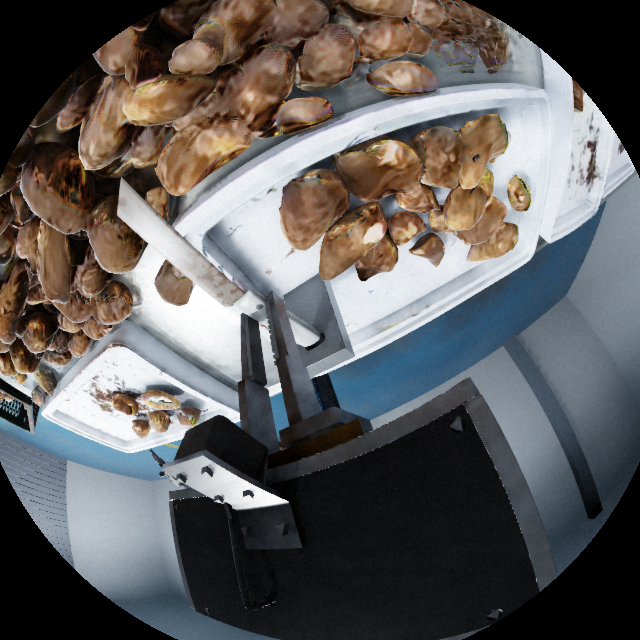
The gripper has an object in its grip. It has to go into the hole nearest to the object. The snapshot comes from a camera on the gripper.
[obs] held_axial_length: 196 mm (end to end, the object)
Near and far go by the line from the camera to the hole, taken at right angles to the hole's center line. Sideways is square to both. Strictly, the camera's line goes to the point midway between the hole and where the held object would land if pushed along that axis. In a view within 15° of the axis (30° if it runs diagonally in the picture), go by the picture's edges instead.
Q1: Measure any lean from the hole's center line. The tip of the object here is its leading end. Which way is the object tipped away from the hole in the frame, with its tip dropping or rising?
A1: rising
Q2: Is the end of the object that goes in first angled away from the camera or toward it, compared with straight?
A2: away
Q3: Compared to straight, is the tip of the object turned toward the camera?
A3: No
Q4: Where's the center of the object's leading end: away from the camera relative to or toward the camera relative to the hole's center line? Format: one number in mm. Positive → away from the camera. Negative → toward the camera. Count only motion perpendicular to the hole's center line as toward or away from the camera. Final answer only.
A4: 0
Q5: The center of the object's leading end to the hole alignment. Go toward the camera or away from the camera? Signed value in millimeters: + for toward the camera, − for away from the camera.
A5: 0
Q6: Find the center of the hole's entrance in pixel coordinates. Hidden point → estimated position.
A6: (314, 341)
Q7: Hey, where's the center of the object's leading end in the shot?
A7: (313, 341)
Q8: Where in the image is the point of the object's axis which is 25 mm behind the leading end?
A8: (300, 332)
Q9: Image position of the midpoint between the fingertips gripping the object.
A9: (261, 308)
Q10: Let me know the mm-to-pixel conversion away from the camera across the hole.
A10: 0.8
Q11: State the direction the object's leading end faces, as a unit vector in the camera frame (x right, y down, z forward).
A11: [0.44, 0.35, 0.82]
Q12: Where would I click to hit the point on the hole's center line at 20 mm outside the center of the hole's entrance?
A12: (302, 332)
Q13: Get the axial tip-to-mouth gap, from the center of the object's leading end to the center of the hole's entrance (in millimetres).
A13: 2
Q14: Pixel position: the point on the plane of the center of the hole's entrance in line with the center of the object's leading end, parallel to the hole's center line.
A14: (314, 341)
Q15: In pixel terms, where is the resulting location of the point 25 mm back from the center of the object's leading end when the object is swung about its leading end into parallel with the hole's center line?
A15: (298, 329)
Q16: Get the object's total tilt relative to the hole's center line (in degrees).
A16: 9
